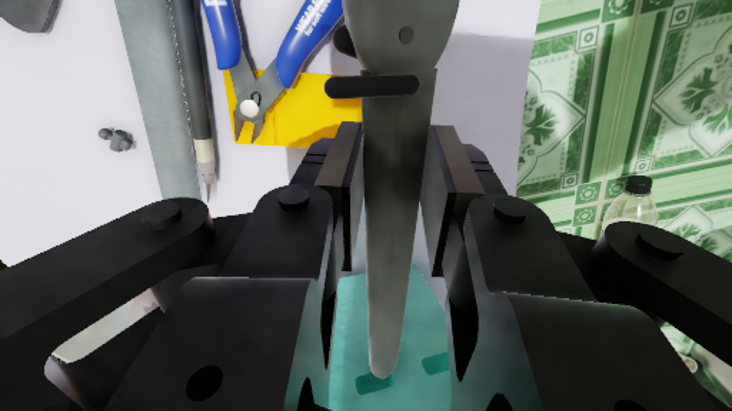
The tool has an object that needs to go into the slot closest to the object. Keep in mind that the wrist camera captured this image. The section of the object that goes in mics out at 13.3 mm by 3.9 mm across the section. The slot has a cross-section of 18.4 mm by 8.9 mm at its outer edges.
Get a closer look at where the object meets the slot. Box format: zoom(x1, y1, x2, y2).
zoom(310, 260, 460, 410)
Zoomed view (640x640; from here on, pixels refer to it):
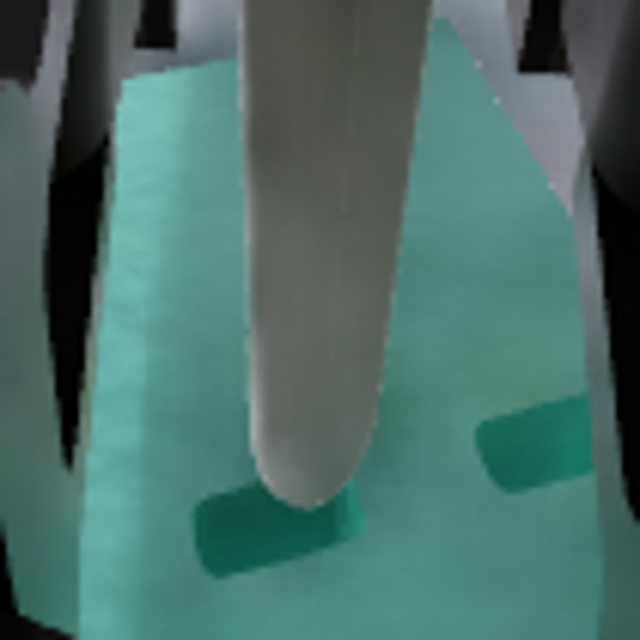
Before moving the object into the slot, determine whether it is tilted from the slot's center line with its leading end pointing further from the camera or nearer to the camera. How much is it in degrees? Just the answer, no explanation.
nearer, 2°
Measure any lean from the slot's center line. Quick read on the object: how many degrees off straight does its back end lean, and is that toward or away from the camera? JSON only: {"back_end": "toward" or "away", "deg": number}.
{"back_end": "away", "deg": 2}
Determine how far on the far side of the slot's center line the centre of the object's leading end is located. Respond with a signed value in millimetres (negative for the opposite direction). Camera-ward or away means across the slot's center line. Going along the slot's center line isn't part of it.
-5
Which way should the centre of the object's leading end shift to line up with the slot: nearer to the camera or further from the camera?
further
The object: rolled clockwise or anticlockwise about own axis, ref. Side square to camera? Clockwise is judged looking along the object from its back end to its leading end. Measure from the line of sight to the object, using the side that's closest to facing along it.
anticlockwise
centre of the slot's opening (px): (278, 519)
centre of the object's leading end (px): (310, 495)
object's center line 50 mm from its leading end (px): (327, 117)
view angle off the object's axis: 32°
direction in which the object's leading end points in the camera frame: [0.00, 0.88, 0.48]
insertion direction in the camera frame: [0.00, 0.86, 0.52]
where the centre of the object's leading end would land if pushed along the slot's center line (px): (306, 565)
